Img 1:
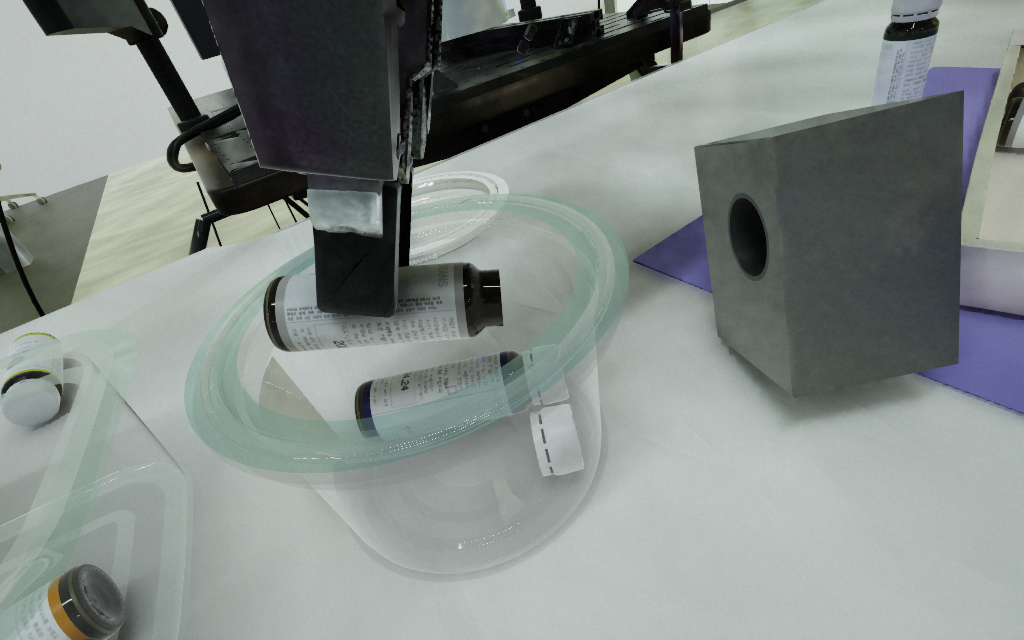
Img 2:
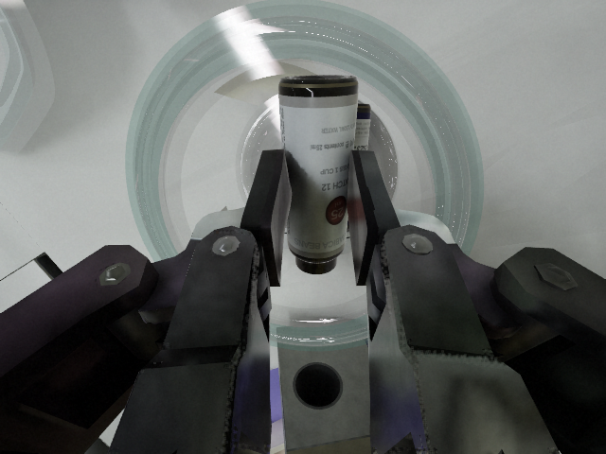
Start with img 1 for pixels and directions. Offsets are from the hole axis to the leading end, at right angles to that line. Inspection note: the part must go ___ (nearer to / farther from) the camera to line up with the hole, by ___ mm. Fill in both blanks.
Farther from, 2 mm
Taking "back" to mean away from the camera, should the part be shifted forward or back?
back
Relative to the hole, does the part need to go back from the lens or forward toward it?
Back from the lens, 2 mm.
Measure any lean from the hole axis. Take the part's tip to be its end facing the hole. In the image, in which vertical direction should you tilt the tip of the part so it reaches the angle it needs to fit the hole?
Up
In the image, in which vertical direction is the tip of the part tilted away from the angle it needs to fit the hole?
Down
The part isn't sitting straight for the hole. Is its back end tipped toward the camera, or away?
Toward
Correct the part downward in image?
No
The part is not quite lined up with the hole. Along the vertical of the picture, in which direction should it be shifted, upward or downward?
Upward
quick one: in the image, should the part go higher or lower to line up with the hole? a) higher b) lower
a
